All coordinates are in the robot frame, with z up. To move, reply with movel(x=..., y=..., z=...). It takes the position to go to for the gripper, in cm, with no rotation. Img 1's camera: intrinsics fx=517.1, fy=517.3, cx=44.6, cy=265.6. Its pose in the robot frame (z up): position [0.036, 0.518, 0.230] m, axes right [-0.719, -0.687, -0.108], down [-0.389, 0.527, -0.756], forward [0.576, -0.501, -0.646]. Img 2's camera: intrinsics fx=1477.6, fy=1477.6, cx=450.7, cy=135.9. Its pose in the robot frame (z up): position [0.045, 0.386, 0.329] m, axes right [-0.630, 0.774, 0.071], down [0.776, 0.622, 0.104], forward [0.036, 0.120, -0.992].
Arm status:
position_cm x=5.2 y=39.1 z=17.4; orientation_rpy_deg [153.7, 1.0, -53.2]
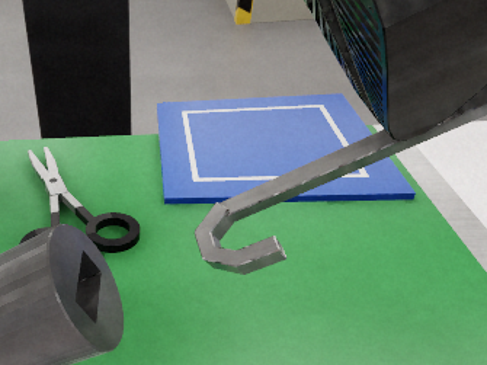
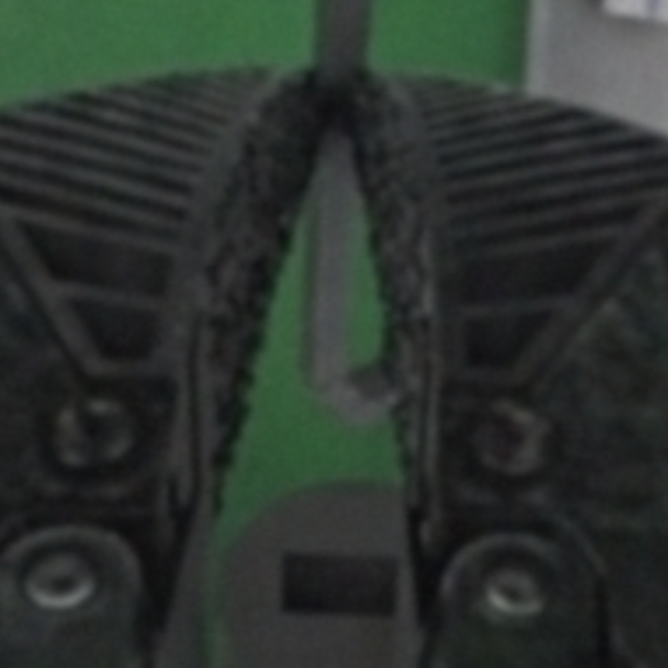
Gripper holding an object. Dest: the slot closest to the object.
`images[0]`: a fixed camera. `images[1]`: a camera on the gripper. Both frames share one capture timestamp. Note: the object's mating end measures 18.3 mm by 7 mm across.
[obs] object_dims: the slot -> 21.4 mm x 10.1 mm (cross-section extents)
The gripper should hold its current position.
movel(x=5.2, y=39.1, z=17.4)
